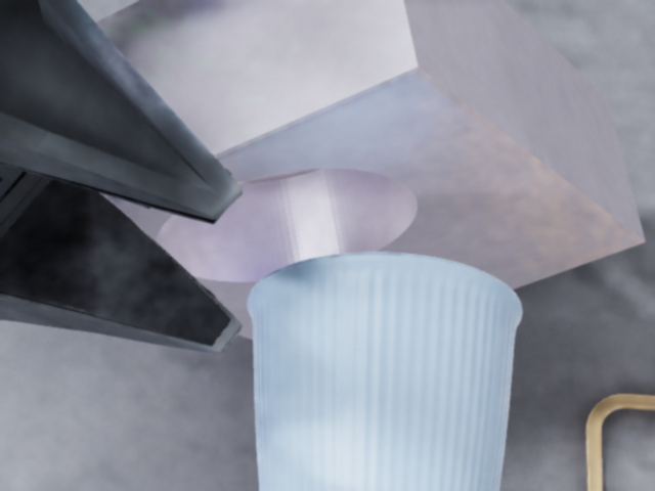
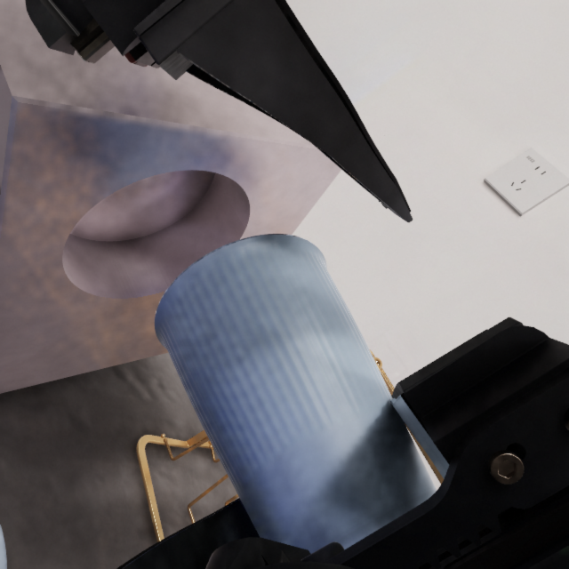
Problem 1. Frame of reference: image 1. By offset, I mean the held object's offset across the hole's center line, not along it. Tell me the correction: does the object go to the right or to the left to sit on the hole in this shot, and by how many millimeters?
To the left, 26 millimeters
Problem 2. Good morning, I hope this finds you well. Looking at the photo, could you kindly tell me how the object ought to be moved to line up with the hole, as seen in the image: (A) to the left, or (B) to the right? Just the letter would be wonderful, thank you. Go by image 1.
A
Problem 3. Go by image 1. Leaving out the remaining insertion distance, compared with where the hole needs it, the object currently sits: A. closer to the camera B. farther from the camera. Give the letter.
A
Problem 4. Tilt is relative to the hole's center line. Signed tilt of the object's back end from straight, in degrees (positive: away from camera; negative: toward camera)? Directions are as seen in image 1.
-3°
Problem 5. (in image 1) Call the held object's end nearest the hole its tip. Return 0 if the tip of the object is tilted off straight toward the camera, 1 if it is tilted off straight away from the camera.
1
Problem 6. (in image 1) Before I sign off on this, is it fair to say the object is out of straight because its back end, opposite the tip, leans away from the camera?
No
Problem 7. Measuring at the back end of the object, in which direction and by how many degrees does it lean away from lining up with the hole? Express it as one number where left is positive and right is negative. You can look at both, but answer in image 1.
+12°
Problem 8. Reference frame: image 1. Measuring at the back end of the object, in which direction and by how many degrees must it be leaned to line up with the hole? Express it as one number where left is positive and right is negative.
-12°
